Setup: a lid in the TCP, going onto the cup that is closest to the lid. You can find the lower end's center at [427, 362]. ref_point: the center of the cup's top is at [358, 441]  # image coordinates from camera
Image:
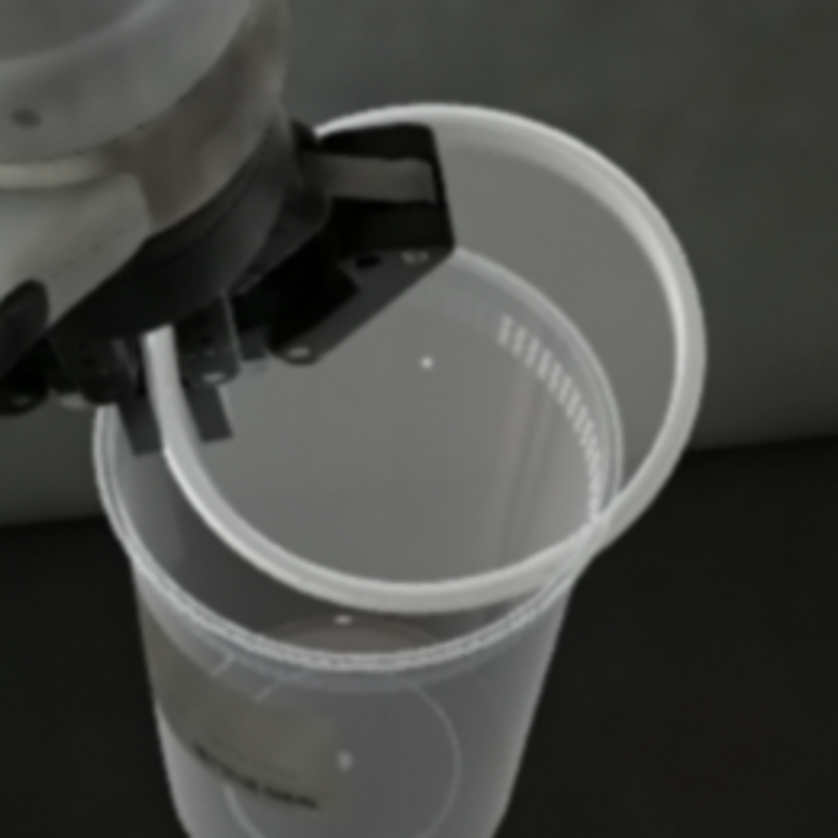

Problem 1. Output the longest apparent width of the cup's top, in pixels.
529
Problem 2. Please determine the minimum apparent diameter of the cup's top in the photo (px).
435
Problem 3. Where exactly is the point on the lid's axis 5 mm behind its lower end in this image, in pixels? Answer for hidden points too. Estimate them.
[425, 352]
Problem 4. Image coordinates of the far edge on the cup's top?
[371, 228]
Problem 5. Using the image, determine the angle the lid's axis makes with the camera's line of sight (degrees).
25
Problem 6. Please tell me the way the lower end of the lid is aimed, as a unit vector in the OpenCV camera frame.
[0.08, 0.42, 0.91]
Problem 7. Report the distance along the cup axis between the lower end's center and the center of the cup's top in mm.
43.5 mm
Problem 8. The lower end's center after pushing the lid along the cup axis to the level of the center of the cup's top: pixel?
[420, 477]
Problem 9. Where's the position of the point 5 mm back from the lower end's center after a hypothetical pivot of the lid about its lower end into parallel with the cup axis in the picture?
[427, 349]
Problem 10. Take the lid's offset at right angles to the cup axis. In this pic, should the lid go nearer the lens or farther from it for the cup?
Farther
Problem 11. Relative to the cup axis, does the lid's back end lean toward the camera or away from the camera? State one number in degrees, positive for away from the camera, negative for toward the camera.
-11
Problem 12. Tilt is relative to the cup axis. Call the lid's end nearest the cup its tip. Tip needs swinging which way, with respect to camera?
Toward the camera.
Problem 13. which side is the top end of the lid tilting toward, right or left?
left
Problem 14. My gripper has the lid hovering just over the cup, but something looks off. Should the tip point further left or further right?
Further left.
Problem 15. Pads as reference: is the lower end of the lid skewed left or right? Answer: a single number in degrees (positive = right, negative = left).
-1
